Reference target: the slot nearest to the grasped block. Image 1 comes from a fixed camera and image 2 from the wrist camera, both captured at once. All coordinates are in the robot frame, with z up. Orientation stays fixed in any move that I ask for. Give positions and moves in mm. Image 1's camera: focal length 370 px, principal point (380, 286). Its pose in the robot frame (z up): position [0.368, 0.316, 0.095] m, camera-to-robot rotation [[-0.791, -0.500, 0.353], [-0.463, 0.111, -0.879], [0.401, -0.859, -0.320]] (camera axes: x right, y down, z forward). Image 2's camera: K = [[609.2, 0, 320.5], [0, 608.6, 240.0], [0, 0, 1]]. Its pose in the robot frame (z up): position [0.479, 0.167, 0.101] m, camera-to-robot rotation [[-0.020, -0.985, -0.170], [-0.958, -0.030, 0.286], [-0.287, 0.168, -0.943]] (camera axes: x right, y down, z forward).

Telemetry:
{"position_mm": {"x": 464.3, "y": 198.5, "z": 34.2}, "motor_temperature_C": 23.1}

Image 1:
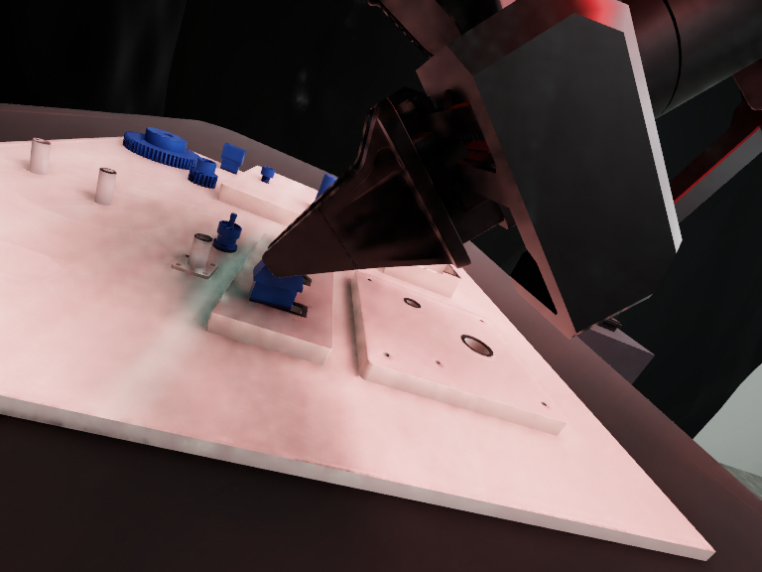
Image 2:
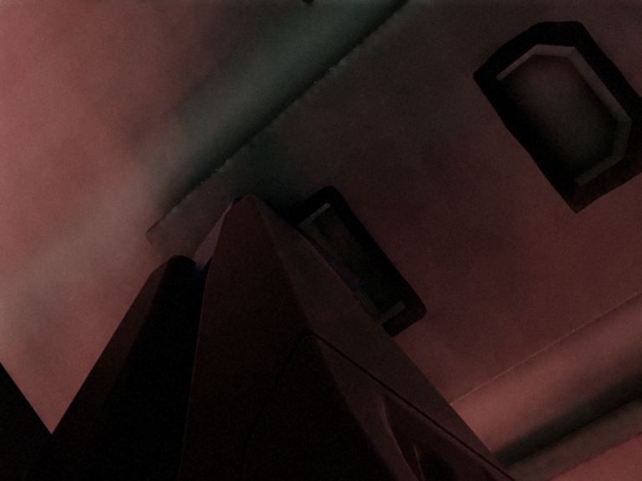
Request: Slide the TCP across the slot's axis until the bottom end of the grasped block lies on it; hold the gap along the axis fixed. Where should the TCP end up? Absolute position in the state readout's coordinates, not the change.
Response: {"x": 462.7, "y": 192.0, "z": 34.2}
